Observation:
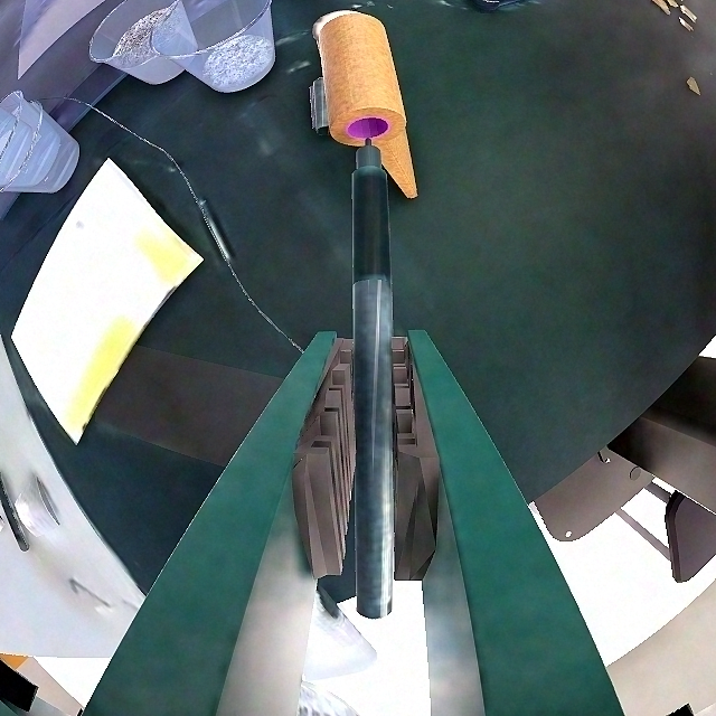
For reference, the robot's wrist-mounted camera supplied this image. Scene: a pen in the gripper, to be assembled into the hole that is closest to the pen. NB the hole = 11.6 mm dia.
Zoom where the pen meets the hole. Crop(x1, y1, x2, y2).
crop(290, 70, 480, 260)
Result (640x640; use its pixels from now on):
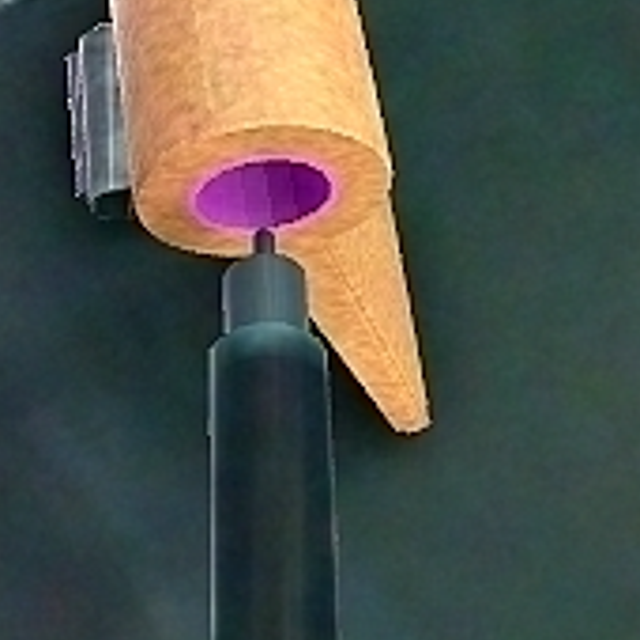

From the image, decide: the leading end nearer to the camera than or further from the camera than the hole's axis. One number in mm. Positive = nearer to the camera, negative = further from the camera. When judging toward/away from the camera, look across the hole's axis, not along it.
0.1

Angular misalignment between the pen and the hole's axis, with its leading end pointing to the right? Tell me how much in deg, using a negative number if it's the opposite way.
5

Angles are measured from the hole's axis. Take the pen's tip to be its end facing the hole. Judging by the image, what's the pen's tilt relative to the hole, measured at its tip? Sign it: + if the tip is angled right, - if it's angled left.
5°

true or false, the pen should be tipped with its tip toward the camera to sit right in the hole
true

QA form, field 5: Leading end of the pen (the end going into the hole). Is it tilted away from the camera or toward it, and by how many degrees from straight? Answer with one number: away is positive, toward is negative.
12°

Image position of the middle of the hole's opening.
(264, 196)

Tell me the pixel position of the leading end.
(263, 230)

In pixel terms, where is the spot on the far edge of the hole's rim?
(269, 228)

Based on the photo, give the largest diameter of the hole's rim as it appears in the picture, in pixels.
138 px

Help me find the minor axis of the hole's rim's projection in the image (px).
68 px

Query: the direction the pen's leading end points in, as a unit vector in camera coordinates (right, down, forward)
[-0.01, -0.99, 0.12]

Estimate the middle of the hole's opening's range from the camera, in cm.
10.9 cm

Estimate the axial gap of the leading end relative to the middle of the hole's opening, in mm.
3.6 mm

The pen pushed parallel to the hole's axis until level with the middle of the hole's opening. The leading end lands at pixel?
(258, 196)

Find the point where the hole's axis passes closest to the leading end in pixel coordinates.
(269, 230)

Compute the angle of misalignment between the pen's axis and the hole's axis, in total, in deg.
13 degrees
